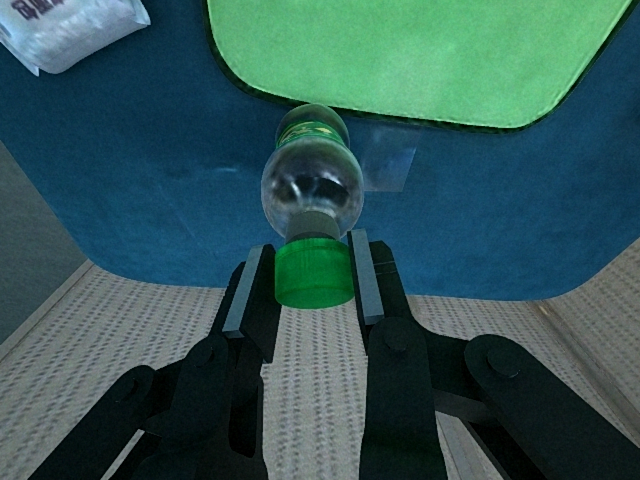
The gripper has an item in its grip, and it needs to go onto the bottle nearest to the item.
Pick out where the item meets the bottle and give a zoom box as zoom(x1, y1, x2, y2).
zoom(260, 170, 410, 320)
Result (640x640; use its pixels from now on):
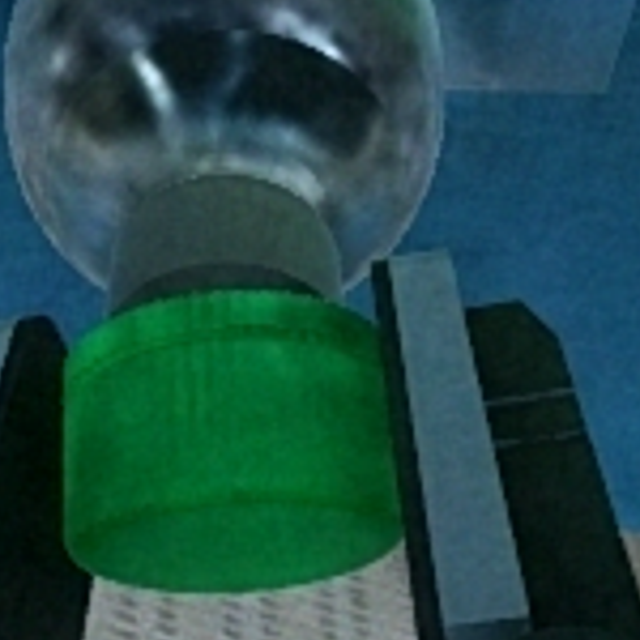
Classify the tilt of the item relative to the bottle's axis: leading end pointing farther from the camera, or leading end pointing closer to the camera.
Closer
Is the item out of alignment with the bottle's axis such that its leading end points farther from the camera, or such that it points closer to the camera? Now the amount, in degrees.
Closer, 20.3 degrees
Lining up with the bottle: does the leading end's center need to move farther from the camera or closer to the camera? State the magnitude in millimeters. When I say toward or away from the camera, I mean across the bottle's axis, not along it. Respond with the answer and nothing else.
Farther, 5.4 mm
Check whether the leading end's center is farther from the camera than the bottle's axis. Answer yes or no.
No
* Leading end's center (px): (229, 368)
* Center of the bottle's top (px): (225, 360)
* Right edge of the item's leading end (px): (391, 361)
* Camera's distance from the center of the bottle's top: 10.6 cm
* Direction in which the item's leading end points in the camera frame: [-0.06, -0.87, 0.49]
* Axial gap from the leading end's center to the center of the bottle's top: 6.9 mm
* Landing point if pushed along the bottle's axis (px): (228, 320)
